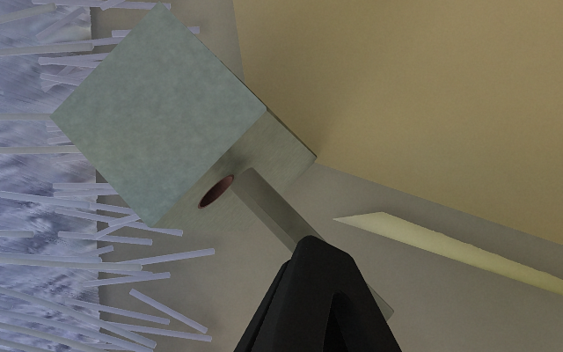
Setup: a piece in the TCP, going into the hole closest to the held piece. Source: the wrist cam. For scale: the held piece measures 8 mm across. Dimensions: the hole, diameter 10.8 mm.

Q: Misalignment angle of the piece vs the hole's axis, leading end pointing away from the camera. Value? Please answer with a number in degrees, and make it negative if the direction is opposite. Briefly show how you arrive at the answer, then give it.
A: If it were straight, the piece would be seen about 76° from end-on
It's seen about 77° from end-on
Its tail end leans 77 - 76 = 1° away from the camera, so its leading end points towards the camera
Answer: -1
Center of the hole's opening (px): (216, 191)
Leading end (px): (241, 177)
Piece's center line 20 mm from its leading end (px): (296, 234)
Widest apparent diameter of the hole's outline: 43 px
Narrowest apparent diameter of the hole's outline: 11 px
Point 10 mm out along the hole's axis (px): (242, 220)
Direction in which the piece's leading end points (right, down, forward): [-0.70, -0.70, 0.18]
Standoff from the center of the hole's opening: 2.0 mm
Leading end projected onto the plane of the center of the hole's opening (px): (235, 172)
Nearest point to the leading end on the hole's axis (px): (221, 197)
